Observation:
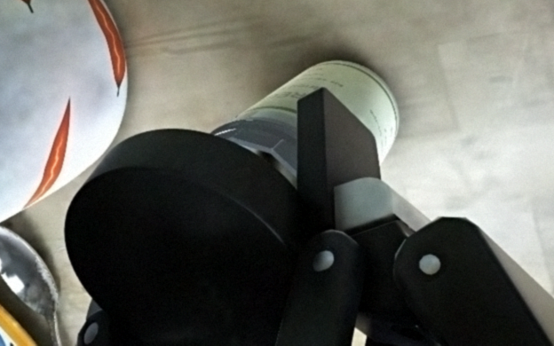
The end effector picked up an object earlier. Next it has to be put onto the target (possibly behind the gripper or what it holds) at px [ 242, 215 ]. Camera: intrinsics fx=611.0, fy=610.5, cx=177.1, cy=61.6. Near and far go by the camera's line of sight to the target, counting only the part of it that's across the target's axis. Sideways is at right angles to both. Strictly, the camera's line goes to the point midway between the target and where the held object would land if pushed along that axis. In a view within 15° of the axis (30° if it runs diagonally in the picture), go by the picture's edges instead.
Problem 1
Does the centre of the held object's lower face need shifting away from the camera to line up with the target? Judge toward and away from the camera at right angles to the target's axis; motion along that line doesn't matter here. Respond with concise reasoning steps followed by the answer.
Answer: Leading end at (199, 228), target at (242, 215)
Gap along the axis ≈ 36.4 mm
Pushed straight on, it lands at (264, 167)
Its miss has a component of 48.9 px toward the camera
Scale that way ≈ 3.13 px/mm
Offset = 48.9 / 3.13 = 15.6 mm
Final answer: Yes

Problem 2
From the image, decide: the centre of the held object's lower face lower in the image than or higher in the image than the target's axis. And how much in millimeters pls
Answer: Higher, 4.9 mm

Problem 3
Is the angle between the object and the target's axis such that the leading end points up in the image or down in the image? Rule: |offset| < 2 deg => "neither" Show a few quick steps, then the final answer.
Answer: Leading end at (199, 228)
10 mm back along its center line: (183, 261)
If it were straight, that would be at (176, 250)
The difference has a component of 13.2 px down in the image
At about 5.18 px/mm, that's 13.2 / 5.18 = 2.5 mm
Its rear end leans asin(2.5 / 10) = 14° that way, so its leading end points up in the image
Final answer: Up

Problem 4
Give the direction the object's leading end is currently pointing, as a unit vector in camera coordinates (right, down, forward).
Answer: [0.36, -0.45, 0.82]

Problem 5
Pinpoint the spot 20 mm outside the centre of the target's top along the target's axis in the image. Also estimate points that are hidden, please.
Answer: (209, 249)

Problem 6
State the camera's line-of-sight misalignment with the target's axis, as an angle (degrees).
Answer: 36 deg
